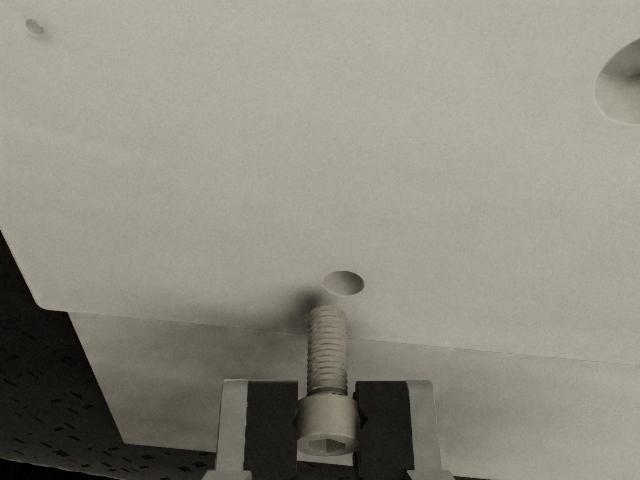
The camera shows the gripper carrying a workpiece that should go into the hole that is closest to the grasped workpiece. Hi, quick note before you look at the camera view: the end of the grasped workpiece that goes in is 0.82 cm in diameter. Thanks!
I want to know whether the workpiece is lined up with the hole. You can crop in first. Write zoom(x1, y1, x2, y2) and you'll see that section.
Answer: zoom(290, 220, 550, 480)
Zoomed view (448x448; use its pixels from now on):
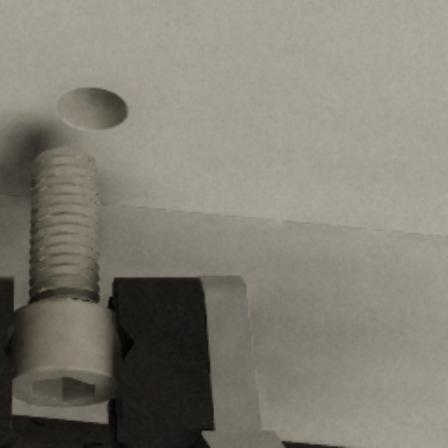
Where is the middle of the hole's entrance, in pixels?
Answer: (92, 110)
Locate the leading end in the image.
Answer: (64, 164)
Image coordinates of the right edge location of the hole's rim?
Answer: (127, 113)
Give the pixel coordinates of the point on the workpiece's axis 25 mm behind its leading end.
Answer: (63, 360)
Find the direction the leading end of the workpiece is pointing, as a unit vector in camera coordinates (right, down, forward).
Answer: [0.01, -0.81, 0.59]
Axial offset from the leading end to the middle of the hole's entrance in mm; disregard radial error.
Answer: 8.5 mm
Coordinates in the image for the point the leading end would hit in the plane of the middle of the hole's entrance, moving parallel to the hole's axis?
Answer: (69, 109)
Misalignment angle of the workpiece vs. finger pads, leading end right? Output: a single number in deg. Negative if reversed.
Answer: 0.8
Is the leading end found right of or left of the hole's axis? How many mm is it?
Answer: Left, 2.9 mm
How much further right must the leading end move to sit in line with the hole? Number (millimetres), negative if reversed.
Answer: 2.9
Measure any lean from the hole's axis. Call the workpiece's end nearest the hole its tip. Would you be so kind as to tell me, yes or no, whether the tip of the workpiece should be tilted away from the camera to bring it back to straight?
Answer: Yes
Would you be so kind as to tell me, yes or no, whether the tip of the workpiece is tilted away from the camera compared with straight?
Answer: No
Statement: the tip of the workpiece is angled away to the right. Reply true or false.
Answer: false
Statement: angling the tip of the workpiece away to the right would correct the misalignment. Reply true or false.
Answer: true
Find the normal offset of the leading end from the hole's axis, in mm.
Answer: 2.9 mm
